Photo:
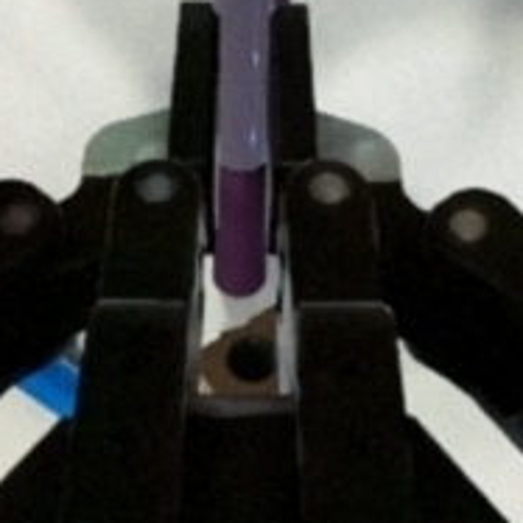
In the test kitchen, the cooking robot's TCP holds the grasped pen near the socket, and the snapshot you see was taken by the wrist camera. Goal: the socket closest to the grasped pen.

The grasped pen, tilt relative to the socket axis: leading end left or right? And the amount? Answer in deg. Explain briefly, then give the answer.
Leading end at [238, 319]
50 mm back along its center line: [241, 163]
If it were straight, that would be at [210, 199]
The difference has a component of 38.7 px right
At about 5.41 px/mm, that's 38.7 / 5.41 = 7.2 mm
Its tail end leans asin(7.2 / 50) = 8° that way, so its leading end points left
Final answer: left, 8°
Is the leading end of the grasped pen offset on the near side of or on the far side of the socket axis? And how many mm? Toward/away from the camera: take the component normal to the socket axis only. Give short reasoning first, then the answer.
Leading end at [238, 319], socket at [252, 359]
Gap along the axis ≈ 28.5 mm
Pushed straight in, it lands at [250, 368]
Its miss has a component of 9.1 px to the near side
Scale that way ≈ 3.63 px/mm
Offset = 9.1 / 3.63 = 2.5 mm
Final answer: near side, 2.5 mm
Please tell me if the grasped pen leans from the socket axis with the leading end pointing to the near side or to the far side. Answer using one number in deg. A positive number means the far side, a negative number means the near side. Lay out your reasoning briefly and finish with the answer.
If it were straight, the grasped pen would be seen about 27° from end-on
It's seen about 36° from end-on
Its tail end leans 36 - 27 = 9° to the far side, so its leading end points to the near side
Final answer: -9
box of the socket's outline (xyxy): [227, 337, 276, 381]
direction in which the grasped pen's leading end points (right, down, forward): [0.01, 0.75, 0.67]
